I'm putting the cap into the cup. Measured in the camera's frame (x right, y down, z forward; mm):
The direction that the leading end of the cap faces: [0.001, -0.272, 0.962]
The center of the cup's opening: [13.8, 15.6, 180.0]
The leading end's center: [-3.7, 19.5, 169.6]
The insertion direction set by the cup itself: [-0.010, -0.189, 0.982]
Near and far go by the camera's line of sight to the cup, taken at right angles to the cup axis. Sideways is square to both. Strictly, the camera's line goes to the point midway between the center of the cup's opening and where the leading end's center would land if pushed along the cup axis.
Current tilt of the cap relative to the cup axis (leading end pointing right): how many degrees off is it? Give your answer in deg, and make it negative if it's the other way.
+1

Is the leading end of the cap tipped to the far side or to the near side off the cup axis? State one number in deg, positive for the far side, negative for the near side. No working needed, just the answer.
-5

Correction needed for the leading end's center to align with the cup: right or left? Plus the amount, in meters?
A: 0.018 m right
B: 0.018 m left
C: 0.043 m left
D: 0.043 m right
A
